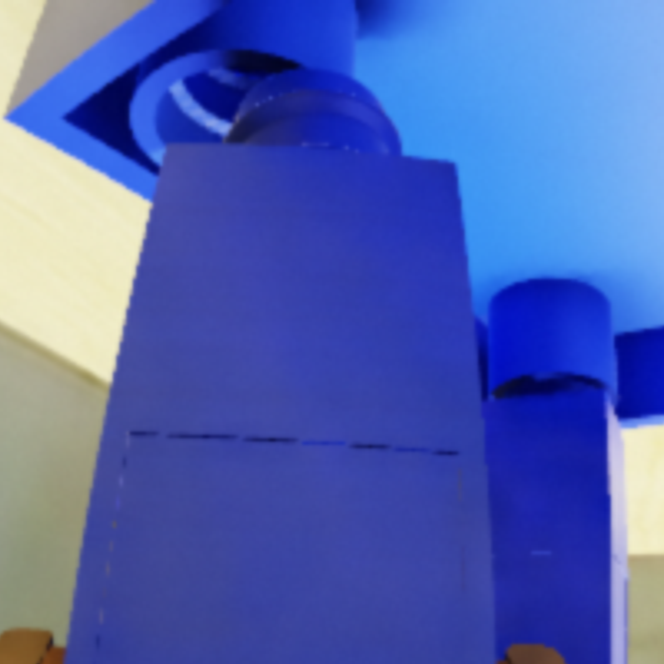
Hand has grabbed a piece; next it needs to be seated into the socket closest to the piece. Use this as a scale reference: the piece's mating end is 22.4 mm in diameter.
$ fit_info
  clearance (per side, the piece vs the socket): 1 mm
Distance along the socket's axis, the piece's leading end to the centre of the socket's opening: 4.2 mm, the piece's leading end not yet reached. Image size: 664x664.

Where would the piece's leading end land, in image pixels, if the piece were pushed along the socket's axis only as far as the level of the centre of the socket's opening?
(312, 105)

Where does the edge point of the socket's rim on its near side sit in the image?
(243, 67)

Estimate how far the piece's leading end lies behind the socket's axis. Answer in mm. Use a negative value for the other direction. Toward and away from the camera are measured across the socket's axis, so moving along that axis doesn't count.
-6

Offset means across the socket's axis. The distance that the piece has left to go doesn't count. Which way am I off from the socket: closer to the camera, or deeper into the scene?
Closer to the camera.

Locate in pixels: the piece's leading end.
(311, 126)

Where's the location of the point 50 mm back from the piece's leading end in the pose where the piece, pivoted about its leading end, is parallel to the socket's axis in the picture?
(284, 469)

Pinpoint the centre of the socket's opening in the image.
(240, 126)

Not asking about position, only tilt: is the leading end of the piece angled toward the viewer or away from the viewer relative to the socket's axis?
Away

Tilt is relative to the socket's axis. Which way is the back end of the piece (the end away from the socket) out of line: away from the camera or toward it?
Toward it

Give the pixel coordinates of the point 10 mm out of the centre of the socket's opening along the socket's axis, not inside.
(232, 178)
